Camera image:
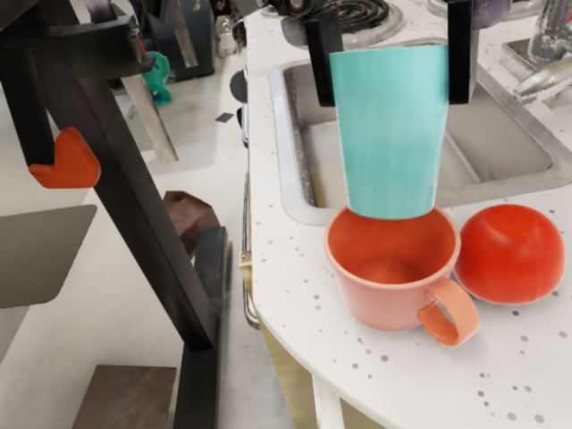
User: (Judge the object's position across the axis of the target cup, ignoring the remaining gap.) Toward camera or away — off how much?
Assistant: 10.6 mm away from the camera.

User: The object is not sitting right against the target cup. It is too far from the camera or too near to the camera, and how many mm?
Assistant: Too far from the camera, by 10.6 mm.

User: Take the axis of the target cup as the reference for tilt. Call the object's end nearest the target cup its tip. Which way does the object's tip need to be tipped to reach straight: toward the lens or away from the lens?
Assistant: Away from the lens, by 23°.

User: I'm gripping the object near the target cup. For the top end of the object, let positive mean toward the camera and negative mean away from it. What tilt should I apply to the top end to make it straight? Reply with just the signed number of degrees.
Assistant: 23

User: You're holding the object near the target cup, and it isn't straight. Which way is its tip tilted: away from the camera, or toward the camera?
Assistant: toward
